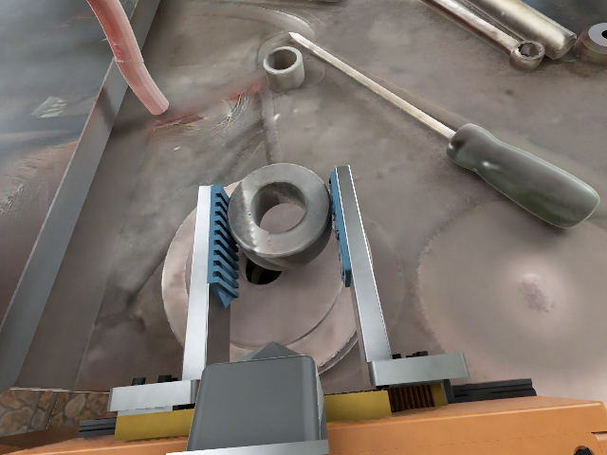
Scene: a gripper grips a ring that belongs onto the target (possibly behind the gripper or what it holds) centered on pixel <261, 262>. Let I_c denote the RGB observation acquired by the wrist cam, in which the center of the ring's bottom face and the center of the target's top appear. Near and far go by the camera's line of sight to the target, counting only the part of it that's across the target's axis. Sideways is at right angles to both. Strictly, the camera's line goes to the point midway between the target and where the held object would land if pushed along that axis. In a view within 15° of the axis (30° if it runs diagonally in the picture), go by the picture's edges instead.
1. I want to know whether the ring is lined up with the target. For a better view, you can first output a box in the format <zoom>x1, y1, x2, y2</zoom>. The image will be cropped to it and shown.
<zoom>120, 90, 450, 420</zoom>
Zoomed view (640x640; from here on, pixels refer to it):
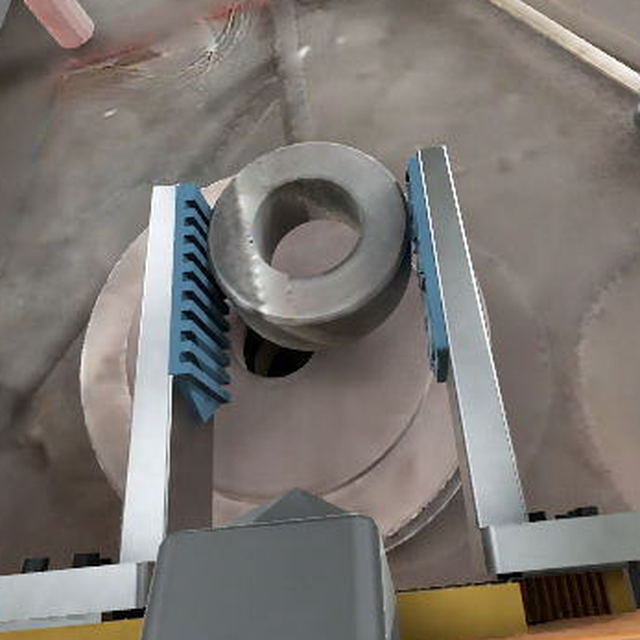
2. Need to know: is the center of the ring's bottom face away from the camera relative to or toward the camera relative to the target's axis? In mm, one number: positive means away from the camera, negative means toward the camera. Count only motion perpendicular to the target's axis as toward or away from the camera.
+2
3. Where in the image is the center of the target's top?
(274, 334)
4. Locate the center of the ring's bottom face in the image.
(319, 263)
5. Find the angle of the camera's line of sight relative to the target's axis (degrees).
23.9
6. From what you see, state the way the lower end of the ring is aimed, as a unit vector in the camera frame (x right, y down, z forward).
[0.11, 0.43, 0.90]
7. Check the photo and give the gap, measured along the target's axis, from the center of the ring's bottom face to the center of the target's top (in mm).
19
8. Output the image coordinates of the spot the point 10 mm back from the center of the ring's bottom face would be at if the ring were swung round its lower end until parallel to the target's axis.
(311, 243)
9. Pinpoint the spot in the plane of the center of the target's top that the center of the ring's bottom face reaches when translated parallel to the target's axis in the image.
(332, 294)
